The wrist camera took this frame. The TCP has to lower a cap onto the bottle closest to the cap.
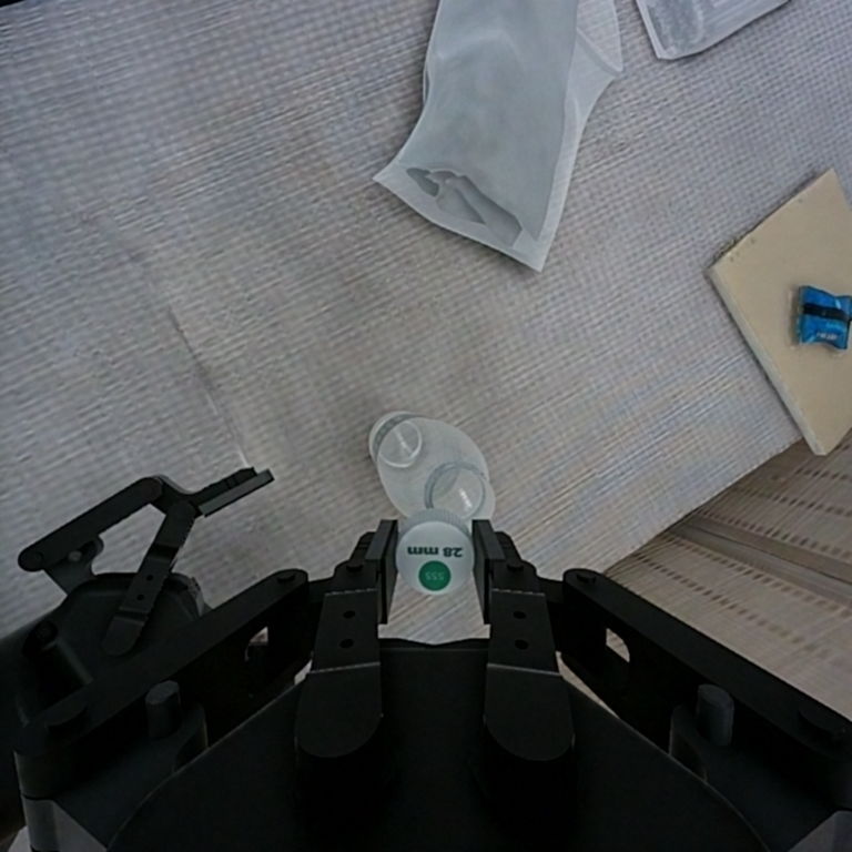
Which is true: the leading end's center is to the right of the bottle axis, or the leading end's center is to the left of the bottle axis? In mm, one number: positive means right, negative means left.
-15.8

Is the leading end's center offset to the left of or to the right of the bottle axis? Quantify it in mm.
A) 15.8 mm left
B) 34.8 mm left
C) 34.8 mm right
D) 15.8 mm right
A

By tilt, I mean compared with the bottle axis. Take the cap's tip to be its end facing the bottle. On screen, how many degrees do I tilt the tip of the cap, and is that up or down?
3°, down

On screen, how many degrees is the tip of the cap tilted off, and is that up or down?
3°, up

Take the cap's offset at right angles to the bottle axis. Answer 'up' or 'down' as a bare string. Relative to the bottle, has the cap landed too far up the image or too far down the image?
down

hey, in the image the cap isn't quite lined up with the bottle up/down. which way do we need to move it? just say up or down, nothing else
up

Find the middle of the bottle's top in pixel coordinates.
(467, 503)

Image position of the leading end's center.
(434, 543)

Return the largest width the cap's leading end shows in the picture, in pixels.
75

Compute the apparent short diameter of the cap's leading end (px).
71

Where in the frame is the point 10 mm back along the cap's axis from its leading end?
(434, 554)

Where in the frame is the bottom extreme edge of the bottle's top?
(467, 533)

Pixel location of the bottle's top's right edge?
(495, 501)

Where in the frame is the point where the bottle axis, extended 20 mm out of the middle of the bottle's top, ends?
(483, 516)

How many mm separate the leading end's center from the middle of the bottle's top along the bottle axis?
5.7 mm

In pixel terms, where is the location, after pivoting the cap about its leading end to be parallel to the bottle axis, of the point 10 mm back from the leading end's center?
(440, 552)

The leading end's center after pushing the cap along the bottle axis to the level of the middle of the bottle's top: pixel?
(431, 538)
